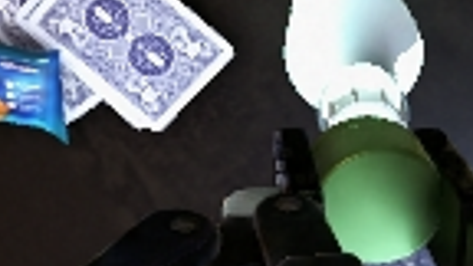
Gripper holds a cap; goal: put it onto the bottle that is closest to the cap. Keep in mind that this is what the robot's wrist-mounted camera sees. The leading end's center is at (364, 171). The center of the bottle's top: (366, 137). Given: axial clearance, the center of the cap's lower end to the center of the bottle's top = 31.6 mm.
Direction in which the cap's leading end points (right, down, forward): [0.03, -0.29, 0.96]
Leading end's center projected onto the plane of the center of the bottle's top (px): (356, 112)
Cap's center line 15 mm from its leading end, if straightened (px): (370, 208)
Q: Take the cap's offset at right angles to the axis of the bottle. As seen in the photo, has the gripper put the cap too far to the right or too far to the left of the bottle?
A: It has put it too far to the left.
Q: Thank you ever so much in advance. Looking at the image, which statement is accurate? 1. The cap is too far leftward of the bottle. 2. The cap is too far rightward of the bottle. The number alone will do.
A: 1
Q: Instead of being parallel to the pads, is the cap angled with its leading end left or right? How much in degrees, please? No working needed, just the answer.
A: 0°
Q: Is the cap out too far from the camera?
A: No
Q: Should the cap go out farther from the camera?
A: Yes
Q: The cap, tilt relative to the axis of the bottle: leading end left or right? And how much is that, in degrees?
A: Left, 7°
